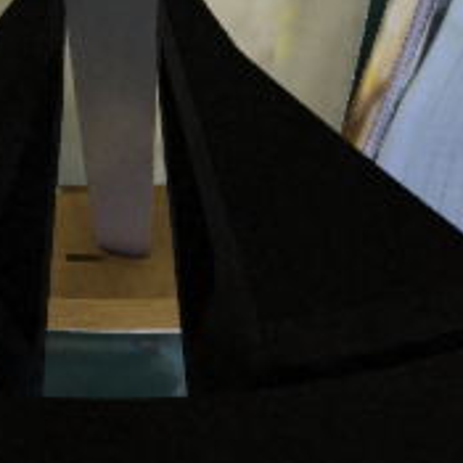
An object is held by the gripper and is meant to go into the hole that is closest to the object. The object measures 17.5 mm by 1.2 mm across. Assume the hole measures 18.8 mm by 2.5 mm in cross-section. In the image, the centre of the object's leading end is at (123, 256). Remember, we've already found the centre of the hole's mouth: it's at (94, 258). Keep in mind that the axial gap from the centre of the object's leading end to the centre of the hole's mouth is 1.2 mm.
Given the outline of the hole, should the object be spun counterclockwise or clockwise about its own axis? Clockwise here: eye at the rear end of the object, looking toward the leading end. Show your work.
Across its leading end, its midline runs from (106, 253) to (141, 259)
Matched to the hole, that would run from (105, 256) to (141, 256)
So it's rolled about 12° clockwise
Answer: counterclockwise
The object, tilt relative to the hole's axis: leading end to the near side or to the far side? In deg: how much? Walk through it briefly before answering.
Leading end at (123, 256)
50 mm back along its center line: (120, 195)
If it were straight, that would be at (120, 180)
The difference has a component of 14.4 px to the near side
At about 2.99 px/mm, that's 14.4 / 2.99 = 4.8 mm
Its rear end leans asin(4.8 / 50) = 6° that way, so its leading end points to the far side
Answer: 6° to the far side
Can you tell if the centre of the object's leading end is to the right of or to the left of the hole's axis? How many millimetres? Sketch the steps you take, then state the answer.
Leading end at (123, 256), hole at (94, 258)
Gap along the axis ≈ 1.2 mm
Pushed straight in, it lands at (123, 257)
Its miss has a component of 29.7 px right
Scale that way ≈ 3.03 px/mm
Offset = 29.7 / 3.03 = 9.8 mm
Answer: 9.8 mm right
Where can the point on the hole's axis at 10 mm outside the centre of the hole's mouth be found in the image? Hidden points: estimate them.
(92, 245)
